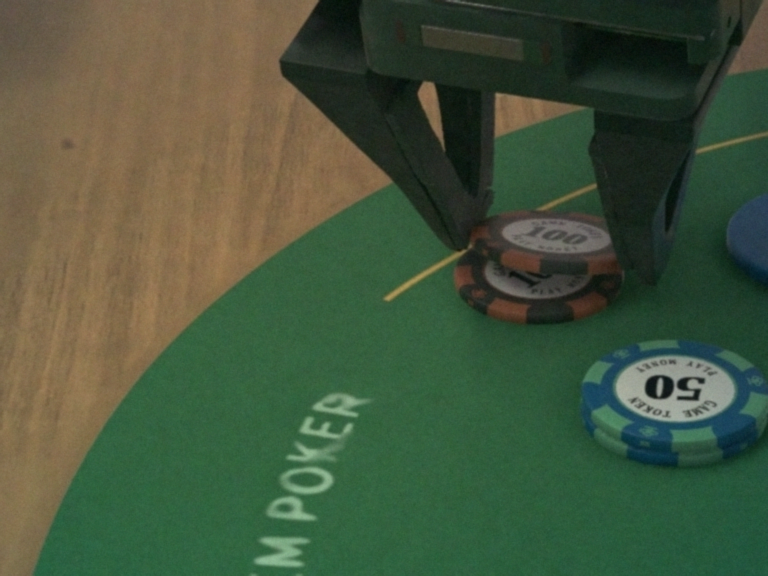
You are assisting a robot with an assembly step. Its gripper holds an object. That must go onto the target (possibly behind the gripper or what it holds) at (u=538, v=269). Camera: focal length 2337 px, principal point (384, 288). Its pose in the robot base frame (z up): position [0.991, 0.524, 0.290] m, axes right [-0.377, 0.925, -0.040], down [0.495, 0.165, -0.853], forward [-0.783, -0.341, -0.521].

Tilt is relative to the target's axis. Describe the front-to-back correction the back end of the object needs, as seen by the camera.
Leaning toward the camera
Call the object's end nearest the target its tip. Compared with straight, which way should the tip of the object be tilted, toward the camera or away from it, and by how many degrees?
Away from the camera, 12°
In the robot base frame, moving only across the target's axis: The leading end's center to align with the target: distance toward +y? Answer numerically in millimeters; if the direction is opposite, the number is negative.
-4.2
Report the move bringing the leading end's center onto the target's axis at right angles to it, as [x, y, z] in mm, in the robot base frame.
[-0.1, -4.2, 0.0]
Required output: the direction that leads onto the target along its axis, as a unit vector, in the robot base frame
[0.00, 0.00, -1.00]
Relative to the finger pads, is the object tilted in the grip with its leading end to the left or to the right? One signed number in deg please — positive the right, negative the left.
0
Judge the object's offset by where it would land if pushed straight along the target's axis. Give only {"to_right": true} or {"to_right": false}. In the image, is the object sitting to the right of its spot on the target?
{"to_right": true}
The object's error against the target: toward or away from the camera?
Toward
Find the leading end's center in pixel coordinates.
(555, 248)
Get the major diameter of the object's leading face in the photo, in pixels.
171 px
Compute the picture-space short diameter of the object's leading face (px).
54 px
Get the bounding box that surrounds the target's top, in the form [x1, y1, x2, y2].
[455, 228, 623, 314]
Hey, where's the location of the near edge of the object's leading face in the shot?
(557, 276)
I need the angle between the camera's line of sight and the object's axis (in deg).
72°
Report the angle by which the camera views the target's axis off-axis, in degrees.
59°
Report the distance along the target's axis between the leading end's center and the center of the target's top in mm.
6.6 mm
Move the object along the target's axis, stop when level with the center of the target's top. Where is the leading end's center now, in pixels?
(555, 272)
